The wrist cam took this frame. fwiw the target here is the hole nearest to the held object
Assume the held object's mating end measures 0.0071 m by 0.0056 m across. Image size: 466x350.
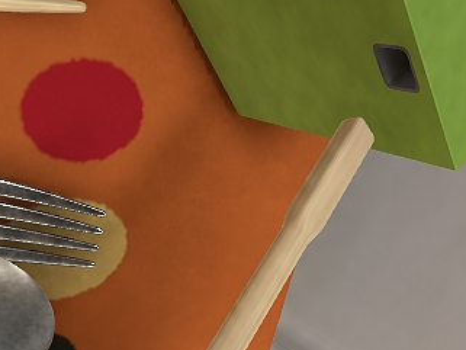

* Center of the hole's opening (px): (396, 68)
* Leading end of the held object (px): (360, 127)
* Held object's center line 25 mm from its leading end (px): (308, 212)
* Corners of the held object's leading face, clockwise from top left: (341, 117), (362, 113), (378, 138), (357, 141)
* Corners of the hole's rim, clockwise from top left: (374, 46), (405, 49), (418, 90), (387, 85)
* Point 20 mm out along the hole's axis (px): (335, 127)
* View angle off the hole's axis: 55°
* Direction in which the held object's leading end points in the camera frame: [0.49, -0.77, 0.41]
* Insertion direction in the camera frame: [0.69, -0.68, 0.23]
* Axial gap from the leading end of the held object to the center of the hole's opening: 13.5 mm
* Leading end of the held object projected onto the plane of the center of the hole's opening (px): (399, 88)
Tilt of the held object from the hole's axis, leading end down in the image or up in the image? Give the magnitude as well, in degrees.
11° up
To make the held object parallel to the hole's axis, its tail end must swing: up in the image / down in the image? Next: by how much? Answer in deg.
11° up
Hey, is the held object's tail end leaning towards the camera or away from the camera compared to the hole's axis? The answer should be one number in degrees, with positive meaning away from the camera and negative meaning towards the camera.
-11
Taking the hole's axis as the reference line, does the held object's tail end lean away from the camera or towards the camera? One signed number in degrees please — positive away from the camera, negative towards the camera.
-11
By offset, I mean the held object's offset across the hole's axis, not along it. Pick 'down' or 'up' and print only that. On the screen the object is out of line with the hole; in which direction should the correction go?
up
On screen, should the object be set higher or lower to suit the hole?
higher
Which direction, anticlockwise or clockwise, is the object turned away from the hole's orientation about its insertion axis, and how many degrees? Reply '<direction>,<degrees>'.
anticlockwise,10
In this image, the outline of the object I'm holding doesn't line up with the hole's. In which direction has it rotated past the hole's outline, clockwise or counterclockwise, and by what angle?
Counterclockwise, 10°.
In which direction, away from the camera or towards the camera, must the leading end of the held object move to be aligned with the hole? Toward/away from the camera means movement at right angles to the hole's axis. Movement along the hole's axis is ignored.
Towards
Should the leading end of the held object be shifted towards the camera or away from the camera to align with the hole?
Towards
